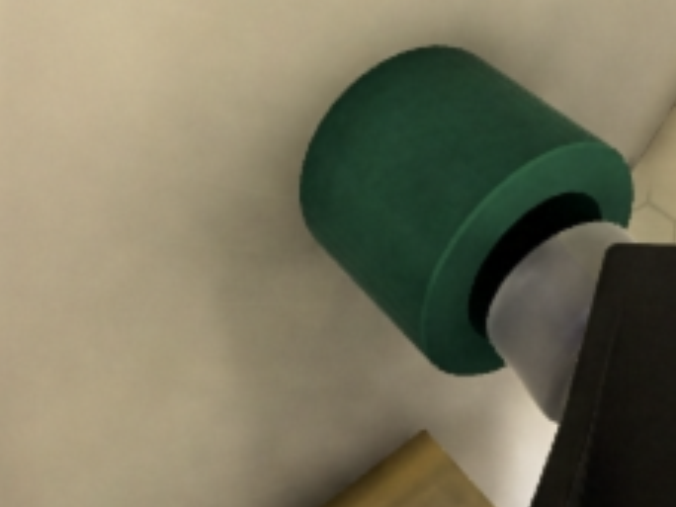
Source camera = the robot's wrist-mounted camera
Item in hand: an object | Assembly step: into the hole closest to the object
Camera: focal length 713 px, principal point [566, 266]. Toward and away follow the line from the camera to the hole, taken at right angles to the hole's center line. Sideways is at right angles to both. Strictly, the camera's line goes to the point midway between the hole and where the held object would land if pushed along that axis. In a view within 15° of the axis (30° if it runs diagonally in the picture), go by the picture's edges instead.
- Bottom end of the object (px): [561, 289]
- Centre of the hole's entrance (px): [538, 268]
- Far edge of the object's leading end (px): [592, 317]
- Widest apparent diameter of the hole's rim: 178 px
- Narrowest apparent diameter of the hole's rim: 88 px
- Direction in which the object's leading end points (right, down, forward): [-0.56, -0.63, 0.54]
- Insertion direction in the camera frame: [-0.68, -0.56, 0.47]
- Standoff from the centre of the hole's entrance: 4.9 mm
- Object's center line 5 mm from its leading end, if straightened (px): [582, 307]
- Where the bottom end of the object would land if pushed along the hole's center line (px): [542, 273]
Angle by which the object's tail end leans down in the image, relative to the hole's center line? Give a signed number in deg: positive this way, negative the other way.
8
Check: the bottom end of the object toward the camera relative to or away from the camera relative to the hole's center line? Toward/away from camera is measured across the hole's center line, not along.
Away
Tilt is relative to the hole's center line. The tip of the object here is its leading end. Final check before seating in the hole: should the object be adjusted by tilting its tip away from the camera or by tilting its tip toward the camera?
It should be adjusted by tilting its tip 5° toward the camera.
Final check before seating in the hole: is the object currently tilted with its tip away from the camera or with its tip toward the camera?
It is tilted with its tip 5° away from the camera.
